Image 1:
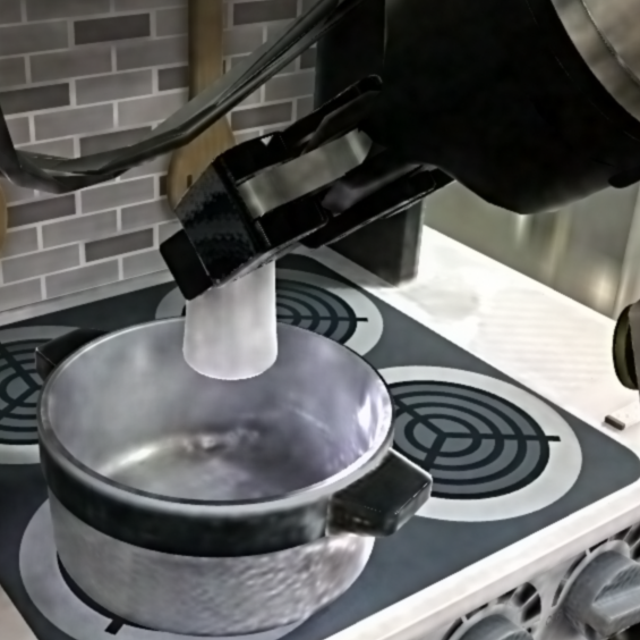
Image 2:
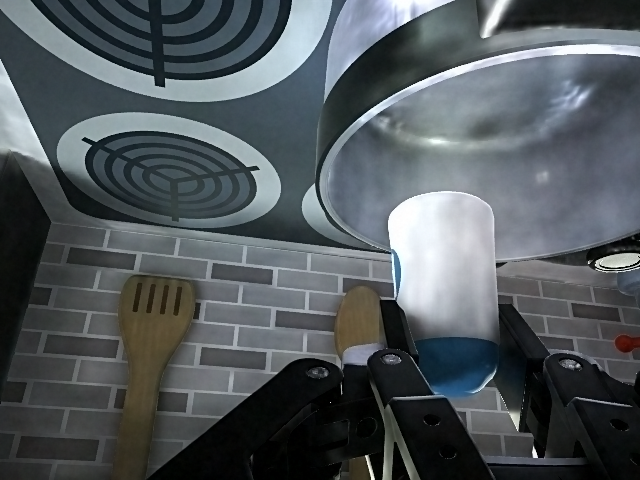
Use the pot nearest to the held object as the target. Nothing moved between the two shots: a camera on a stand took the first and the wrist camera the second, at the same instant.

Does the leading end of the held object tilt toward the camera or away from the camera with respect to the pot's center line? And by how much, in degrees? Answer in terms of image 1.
0°
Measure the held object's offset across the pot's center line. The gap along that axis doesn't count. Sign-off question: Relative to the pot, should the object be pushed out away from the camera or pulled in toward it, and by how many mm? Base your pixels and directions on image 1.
In toward the camera, 23.6 mm
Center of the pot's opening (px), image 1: [217, 396]
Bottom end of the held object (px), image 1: [230, 358]
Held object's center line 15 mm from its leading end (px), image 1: [230, 322]
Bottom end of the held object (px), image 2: [439, 213]
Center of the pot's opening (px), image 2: [511, 191]
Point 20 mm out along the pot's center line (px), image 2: [519, 249]
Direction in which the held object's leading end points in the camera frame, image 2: [0.03, -0.91, 0.41]
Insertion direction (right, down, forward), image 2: [0.04, -0.91, 0.42]
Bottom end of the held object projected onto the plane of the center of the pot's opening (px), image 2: [438, 209]
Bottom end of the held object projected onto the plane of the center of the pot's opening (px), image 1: [230, 361]
